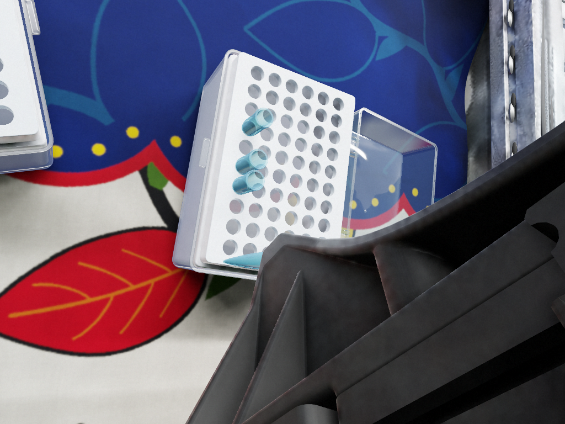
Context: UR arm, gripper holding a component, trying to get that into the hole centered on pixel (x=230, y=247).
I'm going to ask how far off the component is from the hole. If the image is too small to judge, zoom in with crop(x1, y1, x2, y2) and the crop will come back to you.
crop(180, 200, 280, 300)
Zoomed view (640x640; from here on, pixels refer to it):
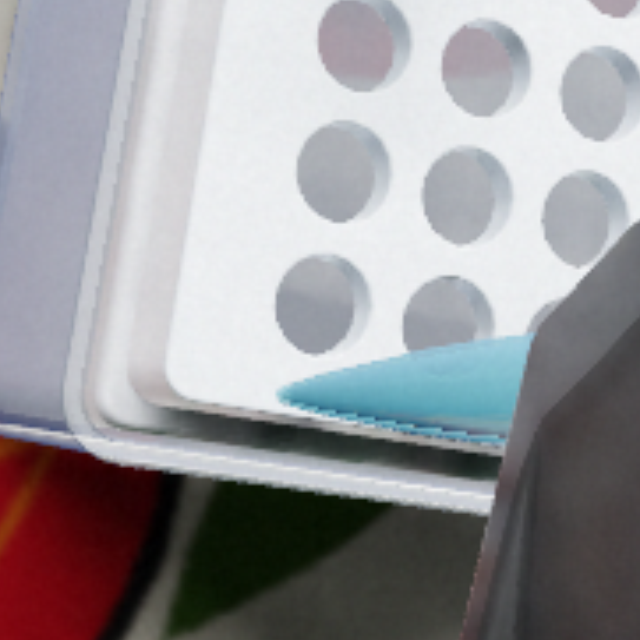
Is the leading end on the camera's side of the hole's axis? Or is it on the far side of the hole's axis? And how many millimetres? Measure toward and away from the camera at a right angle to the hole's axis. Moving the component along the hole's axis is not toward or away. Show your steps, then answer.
Leading end at x=285, y=395, hole at x=324, y=306
Gap along the axis ≈ 3.4 mm
Pushed straight in, it lands at x=270, y=394
Its miss has a component of 53.8 px towards the camera
Scale that way ≈ 12.38 px/mm
Offset = 53.8 / 12.38 = 4.3 mm
Answer: Camera's side, 4.3 mm
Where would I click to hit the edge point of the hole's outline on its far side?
x=372, y=305
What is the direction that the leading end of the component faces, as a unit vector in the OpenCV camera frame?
[-0.47, 0.11, 0.88]
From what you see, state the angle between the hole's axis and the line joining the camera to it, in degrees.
20 degrees
